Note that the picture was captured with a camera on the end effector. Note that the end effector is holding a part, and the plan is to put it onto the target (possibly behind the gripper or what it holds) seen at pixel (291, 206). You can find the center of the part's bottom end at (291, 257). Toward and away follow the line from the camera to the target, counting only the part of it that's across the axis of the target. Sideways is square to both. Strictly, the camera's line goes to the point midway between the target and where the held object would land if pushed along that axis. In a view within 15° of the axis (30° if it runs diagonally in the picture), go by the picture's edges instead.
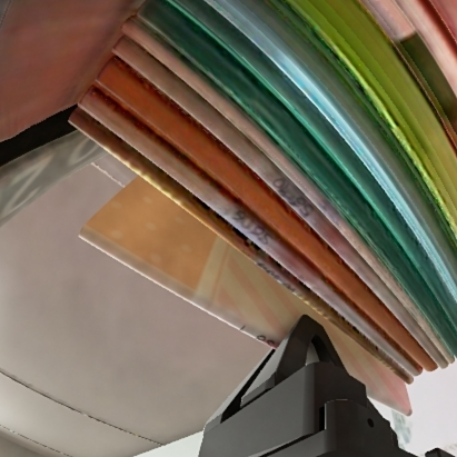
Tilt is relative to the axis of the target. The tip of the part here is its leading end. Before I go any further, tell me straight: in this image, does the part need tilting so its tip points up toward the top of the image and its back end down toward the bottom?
No
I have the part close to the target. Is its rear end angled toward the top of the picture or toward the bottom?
Bottom
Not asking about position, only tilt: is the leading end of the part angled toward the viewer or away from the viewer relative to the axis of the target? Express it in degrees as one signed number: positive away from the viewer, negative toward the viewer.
-1.3
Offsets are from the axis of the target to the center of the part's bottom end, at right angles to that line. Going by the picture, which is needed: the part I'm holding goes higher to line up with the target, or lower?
higher
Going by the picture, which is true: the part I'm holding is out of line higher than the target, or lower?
lower
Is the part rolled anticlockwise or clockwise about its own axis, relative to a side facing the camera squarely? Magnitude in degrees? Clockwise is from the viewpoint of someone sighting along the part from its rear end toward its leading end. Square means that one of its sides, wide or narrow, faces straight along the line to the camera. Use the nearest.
22.4 degrees clockwise
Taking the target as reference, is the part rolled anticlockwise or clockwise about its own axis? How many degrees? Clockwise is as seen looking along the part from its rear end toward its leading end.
5.1 degrees anticlockwise
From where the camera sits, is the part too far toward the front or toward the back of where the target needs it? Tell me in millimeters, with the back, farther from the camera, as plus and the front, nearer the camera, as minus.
+9 mm
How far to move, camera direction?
9 mm toward the camera.
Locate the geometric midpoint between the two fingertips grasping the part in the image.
(307, 325)
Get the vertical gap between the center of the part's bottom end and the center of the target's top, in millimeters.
24
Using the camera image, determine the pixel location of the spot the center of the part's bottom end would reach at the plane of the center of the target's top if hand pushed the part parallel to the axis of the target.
(320, 237)
